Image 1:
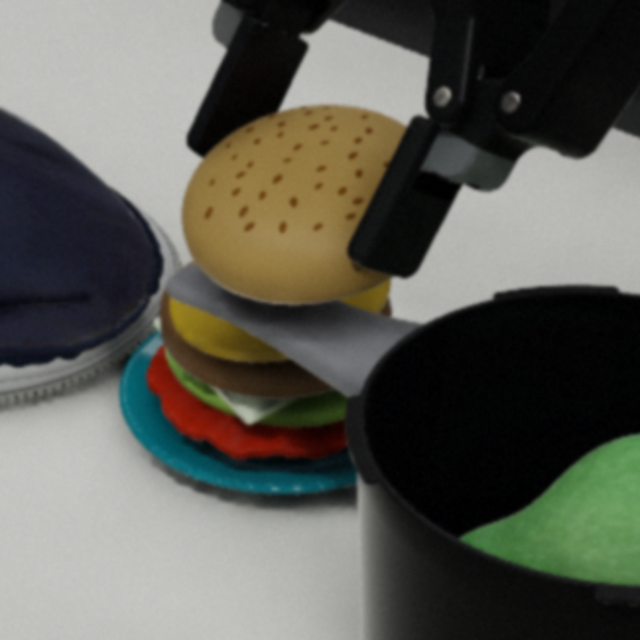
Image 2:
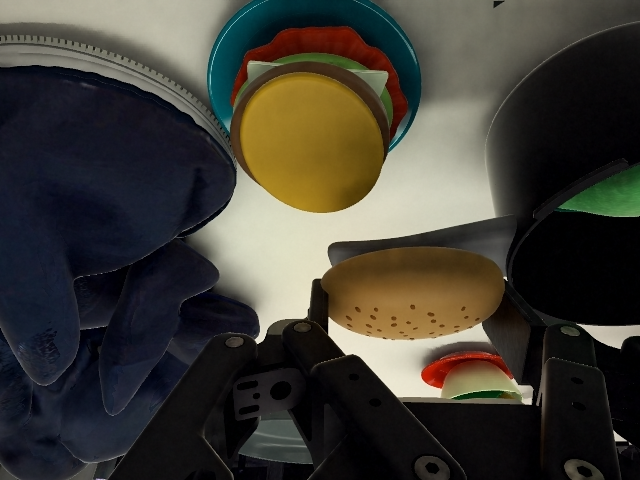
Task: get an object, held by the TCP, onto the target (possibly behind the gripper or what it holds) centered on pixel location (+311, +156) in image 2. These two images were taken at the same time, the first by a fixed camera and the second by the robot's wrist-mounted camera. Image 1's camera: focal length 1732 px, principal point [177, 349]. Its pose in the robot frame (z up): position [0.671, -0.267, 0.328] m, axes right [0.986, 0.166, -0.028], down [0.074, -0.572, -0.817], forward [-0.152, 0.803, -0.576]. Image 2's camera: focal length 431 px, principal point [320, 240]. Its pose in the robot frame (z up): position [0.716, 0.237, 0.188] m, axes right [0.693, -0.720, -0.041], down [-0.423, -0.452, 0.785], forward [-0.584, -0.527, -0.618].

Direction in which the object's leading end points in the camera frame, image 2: [0.01, -0.90, 0.43]
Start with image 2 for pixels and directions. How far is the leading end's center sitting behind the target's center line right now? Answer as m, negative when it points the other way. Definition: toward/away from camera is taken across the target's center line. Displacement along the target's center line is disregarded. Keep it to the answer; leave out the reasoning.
0.0221
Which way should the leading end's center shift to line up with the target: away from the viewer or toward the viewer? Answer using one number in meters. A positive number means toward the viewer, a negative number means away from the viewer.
0.0221
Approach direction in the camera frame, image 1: [0.03, 0.82, 0.58]
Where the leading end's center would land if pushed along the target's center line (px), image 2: [398, 191]
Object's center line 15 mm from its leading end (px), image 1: [306, 172]
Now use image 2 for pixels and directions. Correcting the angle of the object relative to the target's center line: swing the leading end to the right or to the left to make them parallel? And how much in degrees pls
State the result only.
1° right
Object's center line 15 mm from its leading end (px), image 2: [410, 318]
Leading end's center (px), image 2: [407, 280]
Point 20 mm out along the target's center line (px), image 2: [309, 190]
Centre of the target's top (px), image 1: [280, 282]
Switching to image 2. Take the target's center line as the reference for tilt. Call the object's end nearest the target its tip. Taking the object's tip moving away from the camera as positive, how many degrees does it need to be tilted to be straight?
13°
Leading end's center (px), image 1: [314, 217]
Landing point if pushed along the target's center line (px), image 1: [311, 367]
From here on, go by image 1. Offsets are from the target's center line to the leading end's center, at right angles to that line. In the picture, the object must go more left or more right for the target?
More left
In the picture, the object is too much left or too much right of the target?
Too much right
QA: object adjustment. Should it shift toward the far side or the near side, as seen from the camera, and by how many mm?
Far side, 42.5 mm
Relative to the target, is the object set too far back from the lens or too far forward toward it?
Too far forward toward the lens, 42.5 mm.
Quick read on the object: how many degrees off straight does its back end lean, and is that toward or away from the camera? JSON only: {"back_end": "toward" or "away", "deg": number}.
{"back_end": "toward", "deg": 10}
